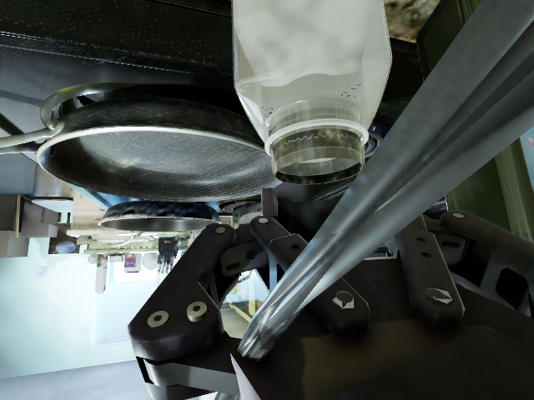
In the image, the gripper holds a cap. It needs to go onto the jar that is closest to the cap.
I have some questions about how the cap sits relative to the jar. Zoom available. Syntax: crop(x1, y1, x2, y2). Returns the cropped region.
crop(230, 130, 380, 280)
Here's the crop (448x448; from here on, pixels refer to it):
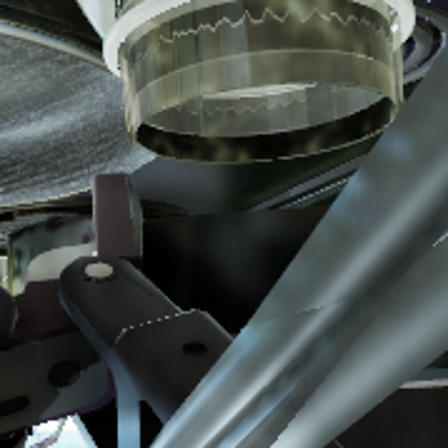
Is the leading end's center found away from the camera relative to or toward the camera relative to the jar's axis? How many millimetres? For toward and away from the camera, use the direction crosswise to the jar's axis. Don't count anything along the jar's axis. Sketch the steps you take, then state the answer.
Leading end at (272, 219), jar at (262, 128)
Gap along the axis ≈ 15.3 mm
Pushed straight on, it lands at (264, 140)
Its miss has a component of 12.2 px away from the camera
Scale that way ≈ 1.49 px/mm
Offset = 12.2 / 1.49 = 8.2 mm
So: 8.2 mm away
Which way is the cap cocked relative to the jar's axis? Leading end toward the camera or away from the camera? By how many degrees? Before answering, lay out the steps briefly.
If it were straight, the cap would be seen about 80° from end-on
It's seen about 87° from end-on
Its back end leans 87 - 80 = 7° away from the camera, so its leading end points toward the camera
So: 7 degrees toward
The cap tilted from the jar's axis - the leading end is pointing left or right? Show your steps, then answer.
Leading end at (272, 219)
10 mm back along its center line: (275, 273)
If it were straight, that would be at (276, 272)
The difference has a component of 1.7 px left
At about 5.53 px/mm, that's 1.7 / 5.53 = 0.3 mm
Its back end leans asin(0.3 / 10) = 2° that way, so its leading end points right
So: Right
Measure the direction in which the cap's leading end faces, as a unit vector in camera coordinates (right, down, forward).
[-0.04, -1.00, 0.08]
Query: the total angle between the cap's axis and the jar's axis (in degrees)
7
